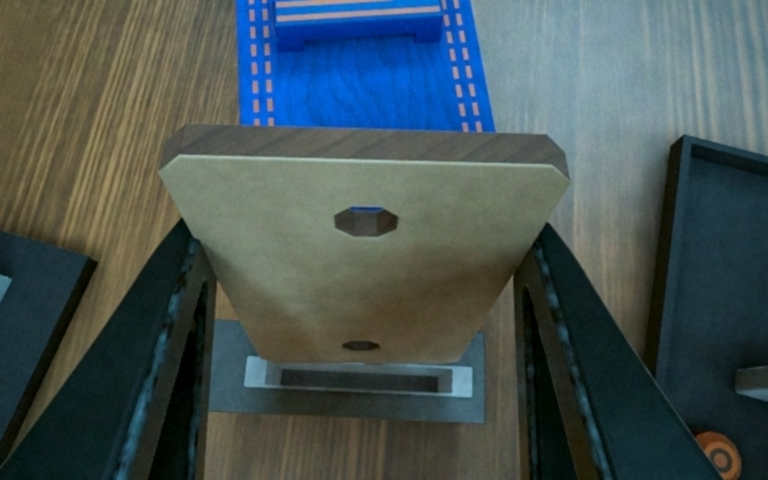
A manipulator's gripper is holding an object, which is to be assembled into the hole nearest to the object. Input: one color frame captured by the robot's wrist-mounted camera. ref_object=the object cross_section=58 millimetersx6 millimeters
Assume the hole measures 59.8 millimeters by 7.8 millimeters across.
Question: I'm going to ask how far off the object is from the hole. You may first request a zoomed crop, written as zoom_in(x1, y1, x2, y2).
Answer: zoom_in(200, 110, 570, 480)
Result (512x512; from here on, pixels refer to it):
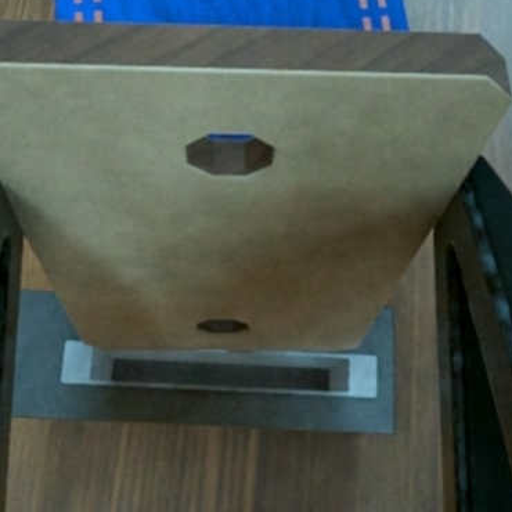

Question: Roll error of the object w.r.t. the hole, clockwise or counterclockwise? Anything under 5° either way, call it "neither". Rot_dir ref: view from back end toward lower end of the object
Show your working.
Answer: Across its lower end, its midline runs from (99, 336) to (343, 338)
Matched to the hole, that would run from (99, 331) to (343, 343)
So it's rolled about 2° counterclockwise
So: neither

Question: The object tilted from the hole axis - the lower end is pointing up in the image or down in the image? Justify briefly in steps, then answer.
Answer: Lower end at (222, 337)
50 mm back along its center line: (225, 249)
If it were straight, that would be at (222, 301)
The difference has a component of 52.9 px up in the image
At about 6.31 px/mm, that's 52.9 / 6.31 = 8.4 mm
Its back end leans asin(8.4 / 50) = 10° that way, so its lower end points down in the image
So: down

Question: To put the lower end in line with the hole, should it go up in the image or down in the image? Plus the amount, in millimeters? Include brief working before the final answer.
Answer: Lower end at (222, 337), hole at (220, 369)
Gap along the axis ≈ 13.0 mm
Pushed straight in, it lands at (222, 343)
Its miss has a component of 25.4 px up in the image
Scale that way ≈ 4.4 px/mm
Offset = 25.4 / 4.4 = 5.8 mm
So: down, 5.8 mm

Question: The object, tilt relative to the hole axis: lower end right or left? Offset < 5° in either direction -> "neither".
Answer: neither
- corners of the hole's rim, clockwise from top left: (93, 345), (349, 358), (349, 392), (89, 380)
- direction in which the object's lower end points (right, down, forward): [-0.05, 0.46, 0.88]
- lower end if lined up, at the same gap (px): (220, 364)
